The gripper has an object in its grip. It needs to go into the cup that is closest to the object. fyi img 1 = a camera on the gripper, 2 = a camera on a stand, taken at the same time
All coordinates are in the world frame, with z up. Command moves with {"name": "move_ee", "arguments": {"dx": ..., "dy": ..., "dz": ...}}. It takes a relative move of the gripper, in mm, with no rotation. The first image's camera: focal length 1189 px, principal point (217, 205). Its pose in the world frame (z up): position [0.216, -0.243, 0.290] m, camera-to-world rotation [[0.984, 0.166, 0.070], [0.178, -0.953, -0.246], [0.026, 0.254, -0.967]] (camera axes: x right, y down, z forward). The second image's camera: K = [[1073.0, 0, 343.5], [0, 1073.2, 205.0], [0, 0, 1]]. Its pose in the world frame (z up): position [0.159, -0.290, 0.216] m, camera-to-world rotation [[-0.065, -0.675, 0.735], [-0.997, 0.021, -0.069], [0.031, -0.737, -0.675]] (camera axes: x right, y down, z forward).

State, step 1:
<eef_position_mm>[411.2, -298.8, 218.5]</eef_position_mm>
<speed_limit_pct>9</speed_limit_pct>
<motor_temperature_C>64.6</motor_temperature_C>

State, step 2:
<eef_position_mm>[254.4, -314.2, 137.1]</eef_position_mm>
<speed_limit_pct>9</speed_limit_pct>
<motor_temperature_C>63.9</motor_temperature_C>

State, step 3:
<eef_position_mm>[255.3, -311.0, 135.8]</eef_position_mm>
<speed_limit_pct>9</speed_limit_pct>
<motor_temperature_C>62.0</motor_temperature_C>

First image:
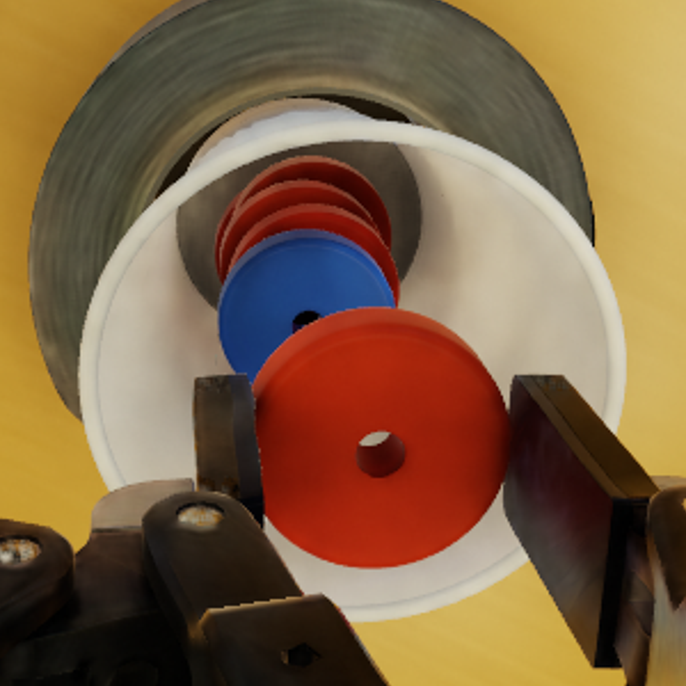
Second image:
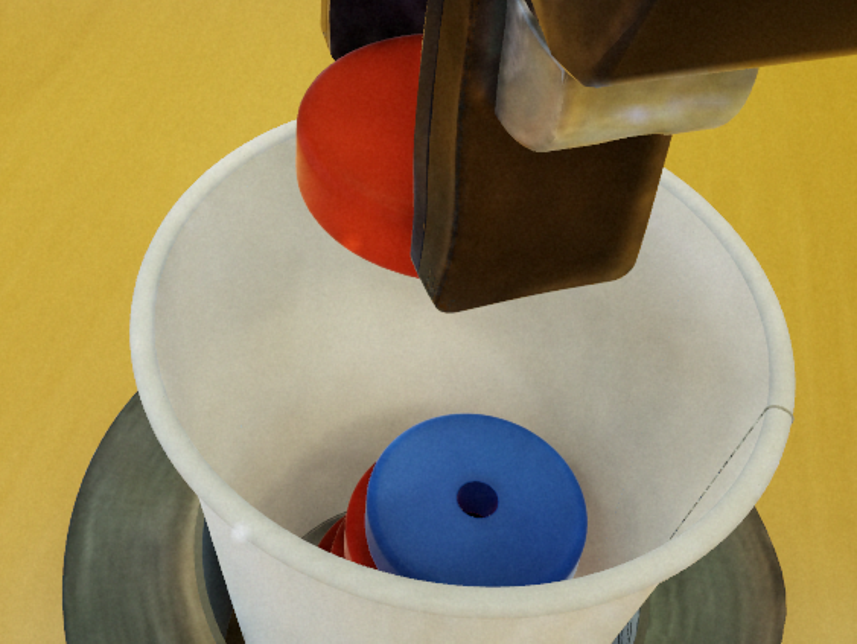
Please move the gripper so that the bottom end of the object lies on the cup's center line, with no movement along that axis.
{"name": "move_ee", "arguments": {"dx": 1.8, "dy": -4.3, "dz": 0.0}}

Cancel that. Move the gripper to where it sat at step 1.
{"name": "move_ee", "arguments": {"dx": 155.9, "dy": 12.2, "dz": 82.7}}

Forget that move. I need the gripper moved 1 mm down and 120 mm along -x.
{"name": "move_ee", "arguments": {"dx": -120.0, "dy": 0.0, "dz": -1.0}}
